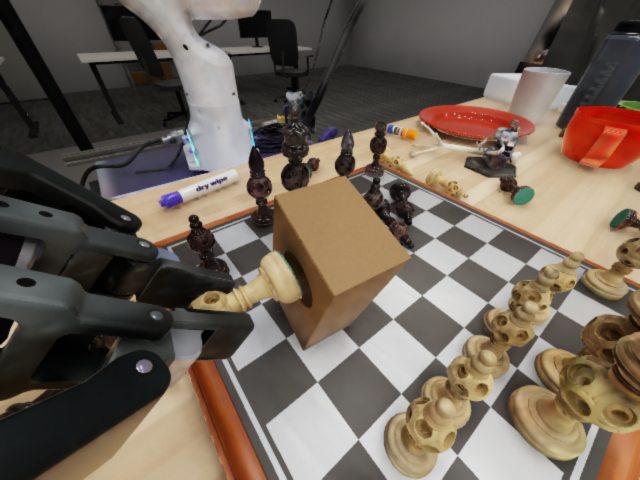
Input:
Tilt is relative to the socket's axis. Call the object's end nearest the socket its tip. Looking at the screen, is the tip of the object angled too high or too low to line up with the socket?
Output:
Too high
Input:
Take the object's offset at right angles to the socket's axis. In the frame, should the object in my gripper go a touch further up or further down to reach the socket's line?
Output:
down
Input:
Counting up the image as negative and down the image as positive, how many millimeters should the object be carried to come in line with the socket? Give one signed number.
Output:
+4.8 mm
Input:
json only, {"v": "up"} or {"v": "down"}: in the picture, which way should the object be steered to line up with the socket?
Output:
{"v": "down"}
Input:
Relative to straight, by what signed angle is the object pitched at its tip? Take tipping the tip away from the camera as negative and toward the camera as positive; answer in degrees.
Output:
+4°
